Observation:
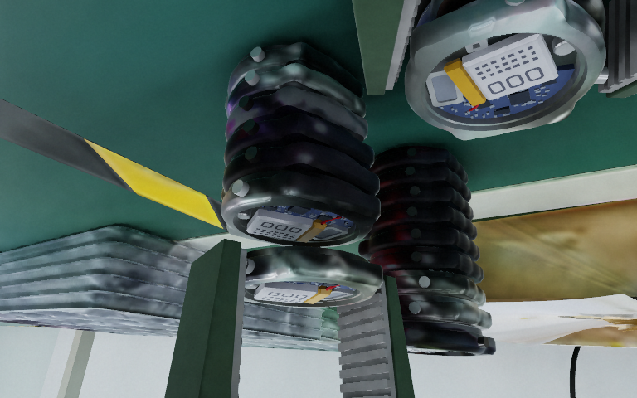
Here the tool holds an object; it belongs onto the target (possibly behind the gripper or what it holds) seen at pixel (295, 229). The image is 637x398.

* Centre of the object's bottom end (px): (303, 265)
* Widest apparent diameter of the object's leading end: 137 px
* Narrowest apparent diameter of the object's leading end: 37 px
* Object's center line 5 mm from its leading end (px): (303, 281)
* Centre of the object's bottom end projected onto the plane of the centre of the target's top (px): (306, 240)
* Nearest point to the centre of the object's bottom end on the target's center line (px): (292, 256)
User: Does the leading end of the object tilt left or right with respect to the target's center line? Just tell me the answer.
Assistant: Left
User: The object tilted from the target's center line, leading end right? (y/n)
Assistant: No
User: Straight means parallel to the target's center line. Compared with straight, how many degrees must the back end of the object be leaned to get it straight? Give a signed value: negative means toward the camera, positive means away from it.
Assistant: +2°
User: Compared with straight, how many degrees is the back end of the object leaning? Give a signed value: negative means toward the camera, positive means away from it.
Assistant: -2°
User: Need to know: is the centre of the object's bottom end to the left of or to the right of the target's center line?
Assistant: Right
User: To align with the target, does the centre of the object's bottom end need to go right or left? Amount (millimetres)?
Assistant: 4 mm left
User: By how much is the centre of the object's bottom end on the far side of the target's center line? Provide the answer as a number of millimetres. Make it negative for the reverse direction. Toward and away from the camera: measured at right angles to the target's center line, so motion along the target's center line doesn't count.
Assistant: 11
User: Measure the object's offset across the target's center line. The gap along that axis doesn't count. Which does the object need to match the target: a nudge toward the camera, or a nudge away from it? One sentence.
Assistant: It needs a nudge toward the camera.
